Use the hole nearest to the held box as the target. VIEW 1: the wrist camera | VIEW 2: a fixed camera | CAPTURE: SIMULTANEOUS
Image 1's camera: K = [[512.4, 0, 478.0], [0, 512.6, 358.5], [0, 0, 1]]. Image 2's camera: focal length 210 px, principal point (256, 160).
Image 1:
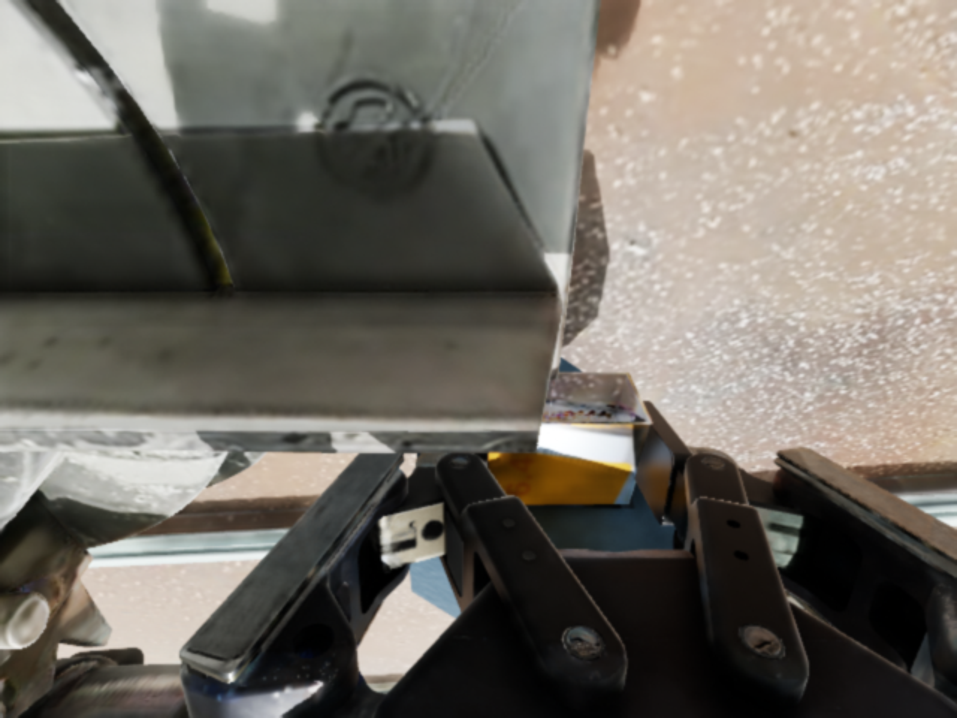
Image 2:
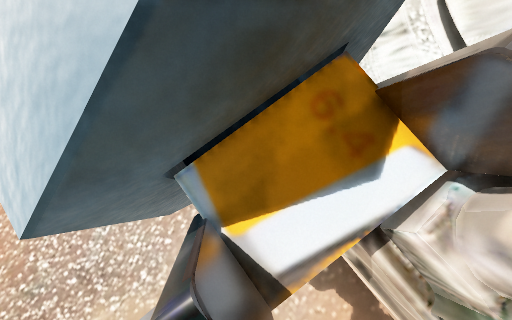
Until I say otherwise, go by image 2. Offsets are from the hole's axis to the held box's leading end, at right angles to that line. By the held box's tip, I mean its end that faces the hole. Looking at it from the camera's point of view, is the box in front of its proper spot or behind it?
front
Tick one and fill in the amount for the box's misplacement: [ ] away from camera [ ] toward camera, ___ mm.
Toward camera, 2.6 mm
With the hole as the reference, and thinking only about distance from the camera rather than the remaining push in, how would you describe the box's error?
Closer to the camera than the target
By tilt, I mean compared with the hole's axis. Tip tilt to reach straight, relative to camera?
2° away from the camera.
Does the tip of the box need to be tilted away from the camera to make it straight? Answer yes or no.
yes
